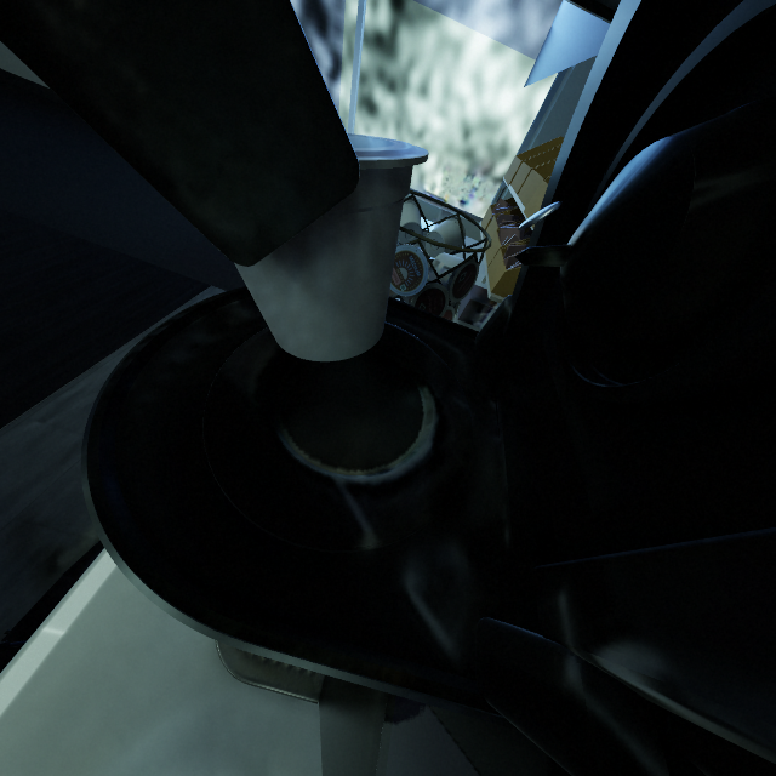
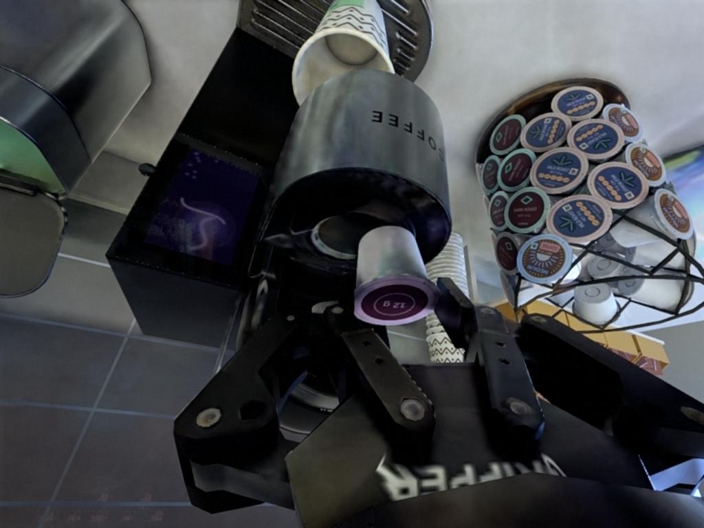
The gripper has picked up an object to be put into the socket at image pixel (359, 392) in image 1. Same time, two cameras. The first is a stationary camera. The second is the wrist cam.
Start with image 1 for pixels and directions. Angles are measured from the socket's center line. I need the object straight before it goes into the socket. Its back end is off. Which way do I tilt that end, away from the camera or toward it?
Toward the camera.
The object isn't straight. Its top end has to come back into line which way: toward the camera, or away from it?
toward
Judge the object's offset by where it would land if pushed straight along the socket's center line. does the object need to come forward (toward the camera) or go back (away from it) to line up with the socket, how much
forward, 21.0 mm
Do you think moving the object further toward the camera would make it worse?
No
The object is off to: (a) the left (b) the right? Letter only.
a
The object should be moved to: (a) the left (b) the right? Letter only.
b
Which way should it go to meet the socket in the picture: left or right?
Right
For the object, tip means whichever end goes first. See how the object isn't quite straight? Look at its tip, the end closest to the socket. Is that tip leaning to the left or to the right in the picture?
Right
